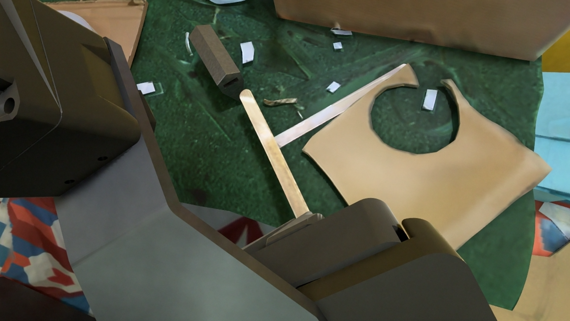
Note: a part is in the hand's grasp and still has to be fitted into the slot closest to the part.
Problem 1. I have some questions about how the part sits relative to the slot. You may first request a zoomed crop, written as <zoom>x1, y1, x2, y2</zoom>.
<zoom>180, 40, 280, 140</zoom>
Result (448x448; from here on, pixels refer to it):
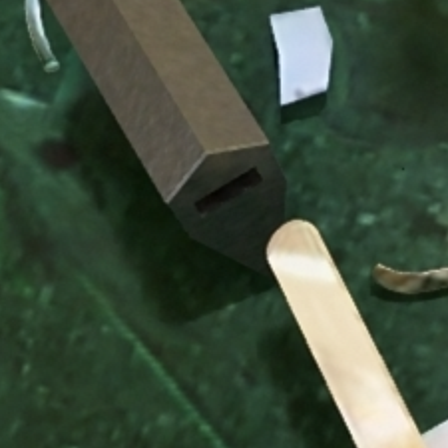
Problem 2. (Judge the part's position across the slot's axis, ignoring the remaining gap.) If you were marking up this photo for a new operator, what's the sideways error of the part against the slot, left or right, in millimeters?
Right, 5 mm
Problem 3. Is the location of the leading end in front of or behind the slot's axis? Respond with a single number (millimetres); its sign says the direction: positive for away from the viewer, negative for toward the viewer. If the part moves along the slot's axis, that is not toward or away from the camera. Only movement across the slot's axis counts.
1
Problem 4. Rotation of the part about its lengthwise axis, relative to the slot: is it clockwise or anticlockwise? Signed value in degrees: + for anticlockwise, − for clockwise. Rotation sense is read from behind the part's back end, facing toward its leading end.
23
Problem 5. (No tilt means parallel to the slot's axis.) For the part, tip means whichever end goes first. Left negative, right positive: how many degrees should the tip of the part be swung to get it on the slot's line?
-6°
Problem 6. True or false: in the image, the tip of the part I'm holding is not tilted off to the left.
True
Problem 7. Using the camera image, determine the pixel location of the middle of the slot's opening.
(228, 192)
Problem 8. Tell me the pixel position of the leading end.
(284, 229)
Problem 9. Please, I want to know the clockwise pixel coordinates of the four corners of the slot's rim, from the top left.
(192, 203), (256, 165), (263, 181), (201, 217)
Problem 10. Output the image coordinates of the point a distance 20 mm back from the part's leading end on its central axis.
(332, 331)
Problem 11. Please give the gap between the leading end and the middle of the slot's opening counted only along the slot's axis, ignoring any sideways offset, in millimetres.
10
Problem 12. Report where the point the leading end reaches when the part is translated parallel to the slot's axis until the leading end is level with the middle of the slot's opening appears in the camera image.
(255, 181)
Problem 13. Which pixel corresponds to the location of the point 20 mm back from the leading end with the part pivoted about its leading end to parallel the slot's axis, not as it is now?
(344, 325)
